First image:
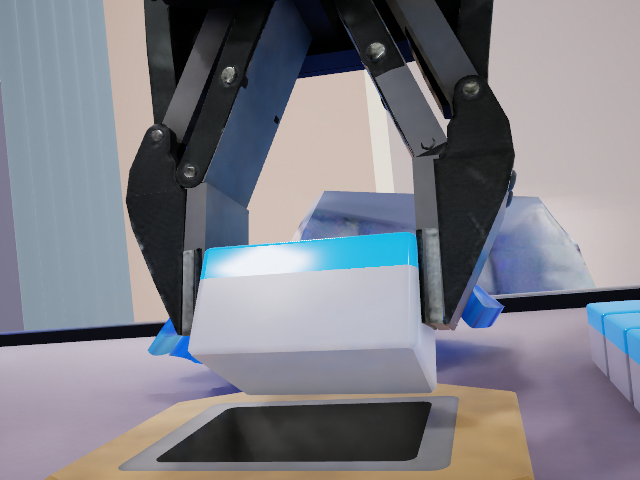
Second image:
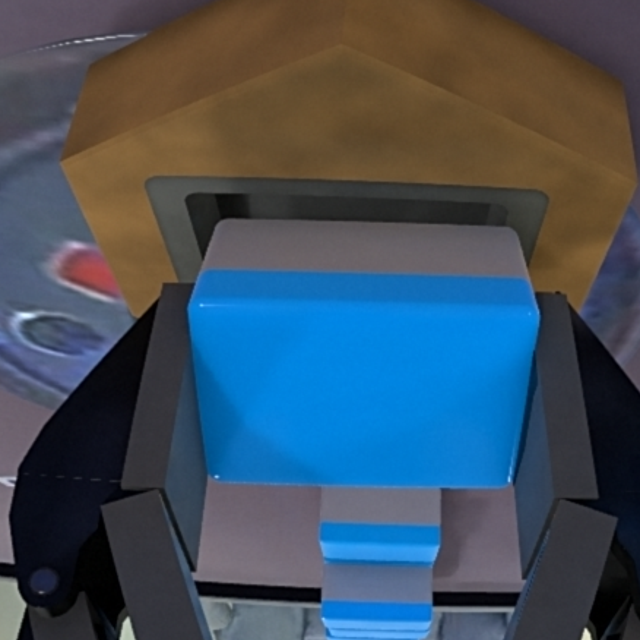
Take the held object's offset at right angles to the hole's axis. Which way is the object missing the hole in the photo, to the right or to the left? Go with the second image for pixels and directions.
It's missing it to the right.
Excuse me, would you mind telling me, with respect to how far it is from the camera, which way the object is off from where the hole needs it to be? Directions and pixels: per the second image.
Too near the camera
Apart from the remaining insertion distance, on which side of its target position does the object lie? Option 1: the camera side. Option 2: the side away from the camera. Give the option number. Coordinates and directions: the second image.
1
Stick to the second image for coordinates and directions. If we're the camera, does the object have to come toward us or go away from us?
away from us
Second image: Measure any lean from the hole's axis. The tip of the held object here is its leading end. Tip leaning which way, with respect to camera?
Away from the camera.
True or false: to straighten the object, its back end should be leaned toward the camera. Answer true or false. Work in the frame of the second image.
false
